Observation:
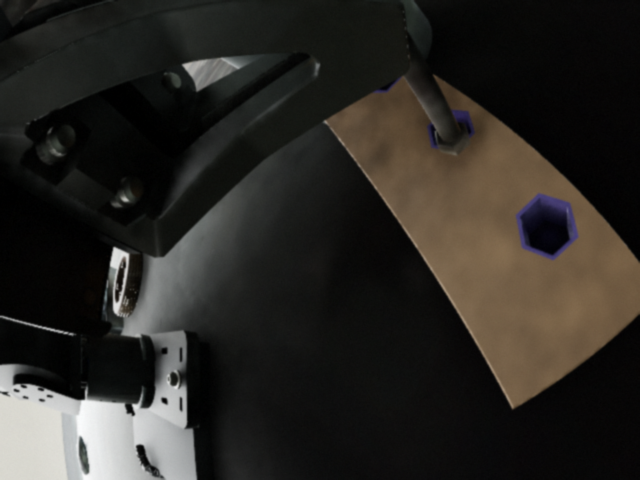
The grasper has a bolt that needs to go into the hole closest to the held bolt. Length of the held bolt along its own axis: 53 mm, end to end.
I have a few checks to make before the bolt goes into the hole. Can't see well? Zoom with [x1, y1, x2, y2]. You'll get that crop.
[350, 30, 550, 230]
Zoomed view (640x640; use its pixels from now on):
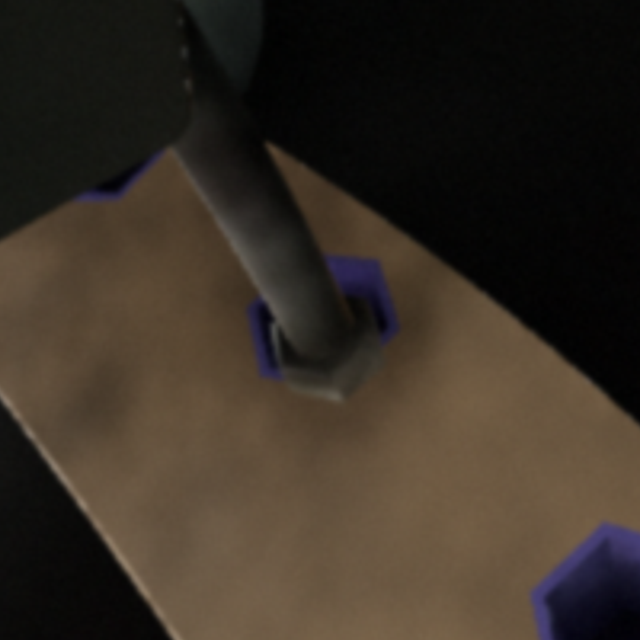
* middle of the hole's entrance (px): (320, 317)
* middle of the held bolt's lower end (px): (335, 358)
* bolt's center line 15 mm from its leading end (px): (274, 242)
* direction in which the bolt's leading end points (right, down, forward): [0.60, 0.29, 0.74]
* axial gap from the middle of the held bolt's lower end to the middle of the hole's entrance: 0.3 cm
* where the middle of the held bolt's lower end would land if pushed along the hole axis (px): (349, 377)
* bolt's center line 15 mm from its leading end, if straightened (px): (255, 254)
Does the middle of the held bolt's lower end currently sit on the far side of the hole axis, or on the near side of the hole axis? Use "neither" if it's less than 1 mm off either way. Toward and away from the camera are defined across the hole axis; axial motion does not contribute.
near side
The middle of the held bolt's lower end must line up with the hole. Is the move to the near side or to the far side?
far side
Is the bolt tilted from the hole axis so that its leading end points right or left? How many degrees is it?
6° left
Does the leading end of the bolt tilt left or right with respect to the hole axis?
left
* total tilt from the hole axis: 6°
